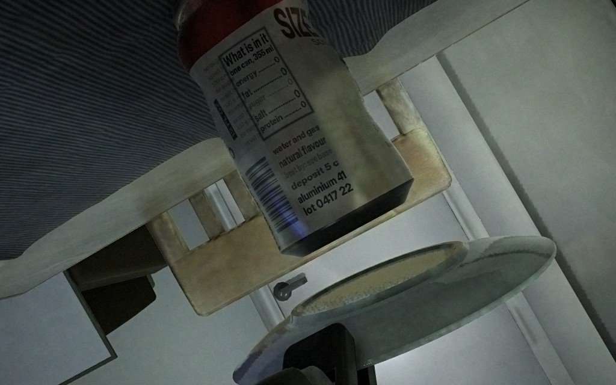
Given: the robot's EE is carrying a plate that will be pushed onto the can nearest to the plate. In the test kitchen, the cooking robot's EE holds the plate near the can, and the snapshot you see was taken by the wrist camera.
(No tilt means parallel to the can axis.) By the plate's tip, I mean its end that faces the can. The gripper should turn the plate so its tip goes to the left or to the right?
So the tip goes to the left.

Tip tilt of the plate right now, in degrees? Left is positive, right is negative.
-5°

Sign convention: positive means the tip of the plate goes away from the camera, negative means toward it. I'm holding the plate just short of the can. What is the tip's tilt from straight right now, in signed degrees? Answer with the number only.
-2

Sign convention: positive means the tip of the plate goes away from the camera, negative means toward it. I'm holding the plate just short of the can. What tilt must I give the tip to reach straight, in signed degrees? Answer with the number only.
2
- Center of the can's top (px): (351, 231)
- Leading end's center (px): (375, 276)
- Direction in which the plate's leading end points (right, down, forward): [-0.39, -0.92, 0.06]
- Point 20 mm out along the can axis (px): (372, 271)
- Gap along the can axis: 22 mm
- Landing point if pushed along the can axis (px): (350, 231)
